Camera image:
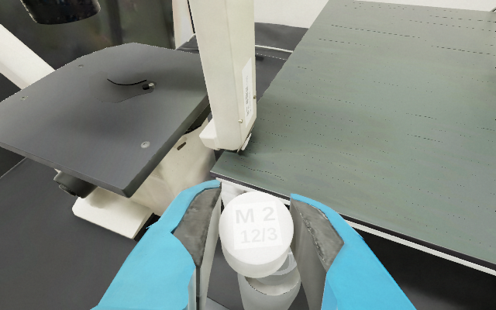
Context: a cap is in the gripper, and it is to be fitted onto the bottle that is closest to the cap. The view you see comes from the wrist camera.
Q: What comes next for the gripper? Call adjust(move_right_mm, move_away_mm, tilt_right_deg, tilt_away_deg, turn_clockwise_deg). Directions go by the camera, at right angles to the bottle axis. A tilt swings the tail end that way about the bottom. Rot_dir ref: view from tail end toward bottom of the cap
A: adjust(11.6, 0.4, -1, 3, 0)
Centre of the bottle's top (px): x=273, y=245
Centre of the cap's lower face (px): x=255, y=240
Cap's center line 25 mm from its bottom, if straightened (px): x=255, y=222
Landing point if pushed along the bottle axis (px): x=255, y=243
